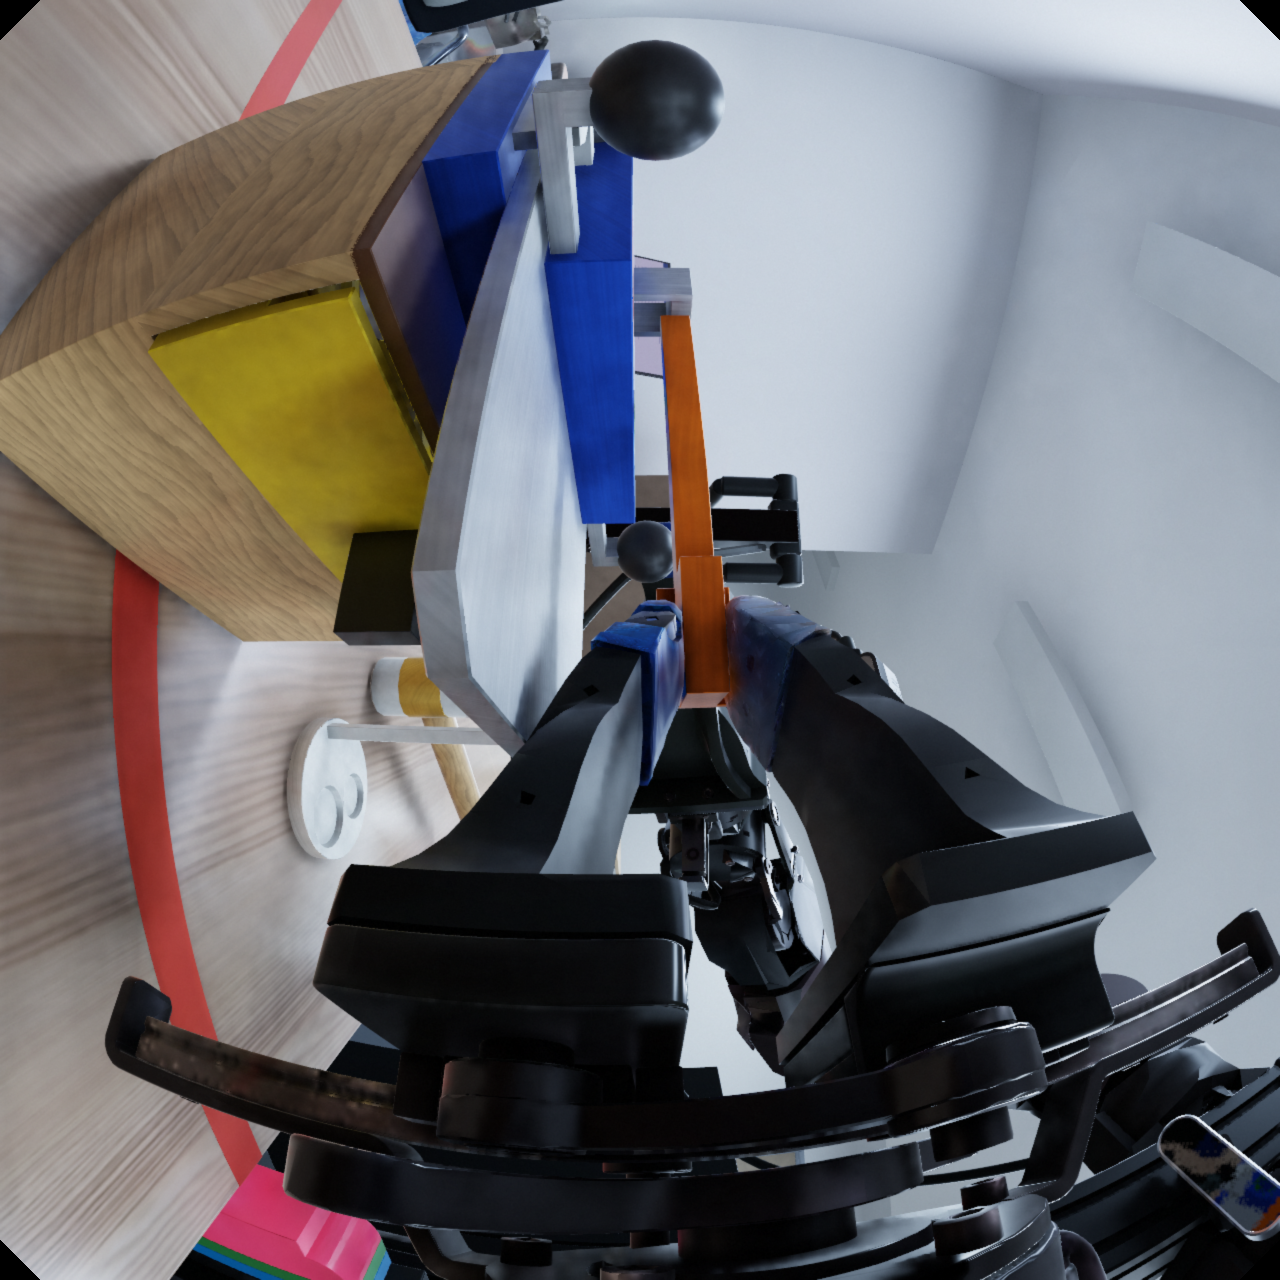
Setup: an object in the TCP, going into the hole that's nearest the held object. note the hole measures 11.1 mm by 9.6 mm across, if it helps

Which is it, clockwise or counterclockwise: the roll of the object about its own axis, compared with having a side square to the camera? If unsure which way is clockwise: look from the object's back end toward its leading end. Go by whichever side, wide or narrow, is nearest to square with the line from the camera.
Clockwise
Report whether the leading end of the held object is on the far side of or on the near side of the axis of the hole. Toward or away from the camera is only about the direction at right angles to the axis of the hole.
Near side
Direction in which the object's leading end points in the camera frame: [-0.03, -0.97, 0.23]
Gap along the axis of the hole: 3 mm
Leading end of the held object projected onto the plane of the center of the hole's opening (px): [674, 313]
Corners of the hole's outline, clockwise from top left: [627, 302], [669, 302], [667, 329], [627, 329]
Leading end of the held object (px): [674, 320]
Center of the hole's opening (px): [647, 315]
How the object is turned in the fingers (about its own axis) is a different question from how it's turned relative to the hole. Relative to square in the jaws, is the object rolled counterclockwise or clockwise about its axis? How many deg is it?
0°
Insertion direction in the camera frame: [-0.01, -0.93, 0.37]
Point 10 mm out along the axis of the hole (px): [648, 337]
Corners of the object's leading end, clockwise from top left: [660, 314], [689, 314], [688, 326], [659, 326]
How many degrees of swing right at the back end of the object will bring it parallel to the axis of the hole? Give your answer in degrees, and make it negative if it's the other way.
-1
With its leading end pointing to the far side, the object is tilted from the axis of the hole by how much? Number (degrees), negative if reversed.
-8
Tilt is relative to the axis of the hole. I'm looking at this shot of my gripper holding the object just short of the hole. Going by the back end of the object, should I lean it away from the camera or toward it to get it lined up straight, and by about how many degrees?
Toward the camera, 8°
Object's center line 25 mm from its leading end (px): [680, 390]
